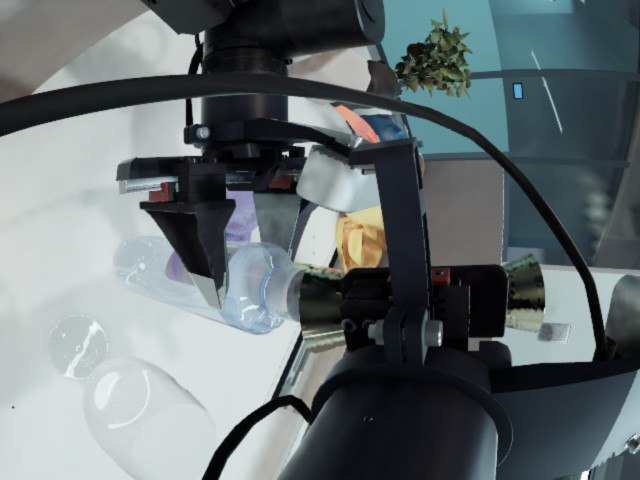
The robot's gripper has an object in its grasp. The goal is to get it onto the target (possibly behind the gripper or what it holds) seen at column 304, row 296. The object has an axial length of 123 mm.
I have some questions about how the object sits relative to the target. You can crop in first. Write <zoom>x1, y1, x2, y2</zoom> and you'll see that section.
<zoom>270, 240, 390, 360</zoom>
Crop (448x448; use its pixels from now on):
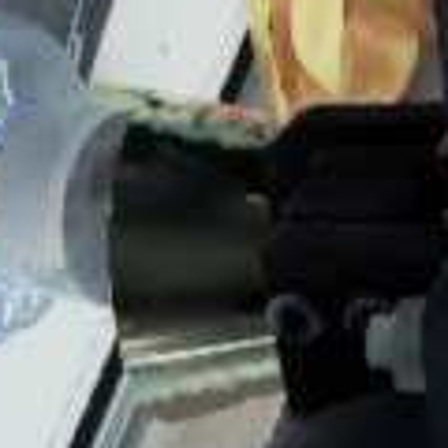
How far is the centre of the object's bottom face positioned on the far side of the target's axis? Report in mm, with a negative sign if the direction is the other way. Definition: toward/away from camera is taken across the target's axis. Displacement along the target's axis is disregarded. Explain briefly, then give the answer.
Leading end at (173, 256), target at (128, 209)
Gap along the axis ≈ 11.6 mm
Pushed straight on, it lands at (113, 245)
Its miss has a component of 7.8 px toward the camera
Scale that way ≈ 3.48 px/mm
Offset = 7.8 / 3.48 = 2.2 mm
Answer: -2.2
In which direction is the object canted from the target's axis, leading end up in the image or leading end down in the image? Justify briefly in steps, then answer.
Leading end at (173, 256)
10 mm back along its center line: (234, 255)
If it were straight, that would be at (228, 266)
The difference has a component of 12.5 px up in the image
At about 6.49 px/mm, that's 12.5 / 6.49 = 1.9 mm
Its rear end leans asin(1.9 / 10) = 11° that way, so its leading end points down in the image
Answer: down
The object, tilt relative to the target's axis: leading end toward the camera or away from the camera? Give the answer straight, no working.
toward
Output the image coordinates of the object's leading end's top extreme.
(172, 92)
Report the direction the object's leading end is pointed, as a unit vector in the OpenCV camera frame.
[-0.94, 0.09, 0.32]
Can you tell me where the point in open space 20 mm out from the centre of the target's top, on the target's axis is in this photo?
(233, 227)
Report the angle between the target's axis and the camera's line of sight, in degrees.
56
